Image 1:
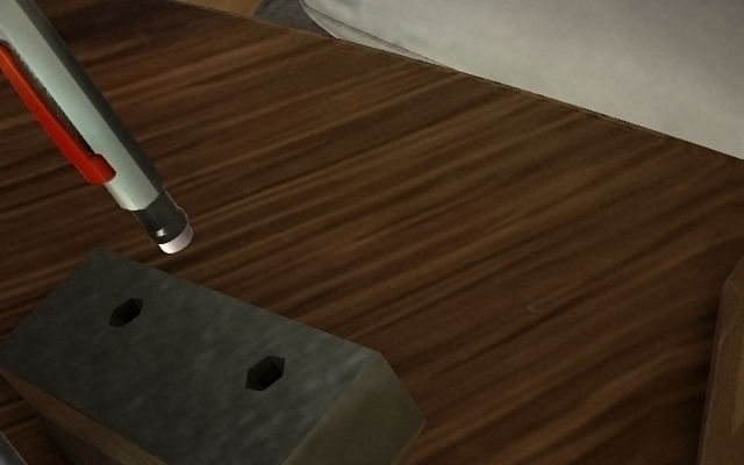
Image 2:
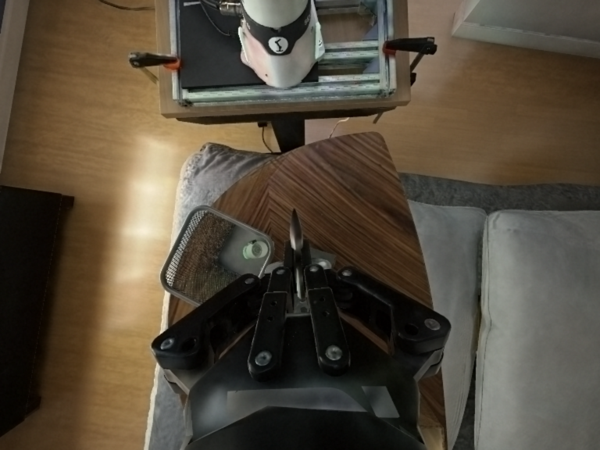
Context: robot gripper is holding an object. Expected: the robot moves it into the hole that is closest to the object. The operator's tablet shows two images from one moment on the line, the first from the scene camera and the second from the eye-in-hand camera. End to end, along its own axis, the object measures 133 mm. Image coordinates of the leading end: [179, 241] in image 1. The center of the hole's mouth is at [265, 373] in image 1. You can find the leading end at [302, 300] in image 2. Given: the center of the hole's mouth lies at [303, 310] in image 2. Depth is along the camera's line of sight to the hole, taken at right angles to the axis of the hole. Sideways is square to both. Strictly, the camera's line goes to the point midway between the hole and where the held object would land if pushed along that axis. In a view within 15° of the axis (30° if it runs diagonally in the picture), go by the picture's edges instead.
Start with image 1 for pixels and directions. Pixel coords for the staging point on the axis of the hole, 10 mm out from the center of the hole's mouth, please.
[239, 339]
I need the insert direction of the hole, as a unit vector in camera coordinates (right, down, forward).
[0.45, 0.70, 0.56]
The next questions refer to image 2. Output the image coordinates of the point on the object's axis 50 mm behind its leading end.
[300, 276]
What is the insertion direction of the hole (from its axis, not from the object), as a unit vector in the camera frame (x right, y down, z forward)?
[0.05, 0.66, 0.75]
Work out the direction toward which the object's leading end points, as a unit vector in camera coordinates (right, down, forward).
[0.05, 0.65, 0.76]
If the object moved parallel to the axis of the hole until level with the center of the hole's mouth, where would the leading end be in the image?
[303, 313]
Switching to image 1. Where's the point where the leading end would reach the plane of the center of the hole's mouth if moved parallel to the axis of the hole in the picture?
[277, 370]
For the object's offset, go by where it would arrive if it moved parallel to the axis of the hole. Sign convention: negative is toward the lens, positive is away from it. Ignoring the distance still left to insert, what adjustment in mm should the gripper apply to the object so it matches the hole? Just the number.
2.0
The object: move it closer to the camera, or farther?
Farther
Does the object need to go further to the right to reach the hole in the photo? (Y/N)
N
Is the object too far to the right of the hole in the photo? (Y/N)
Y
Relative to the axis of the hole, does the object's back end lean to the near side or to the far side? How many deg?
0 deg
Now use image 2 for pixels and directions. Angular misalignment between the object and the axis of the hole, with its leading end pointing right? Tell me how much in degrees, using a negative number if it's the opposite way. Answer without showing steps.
0
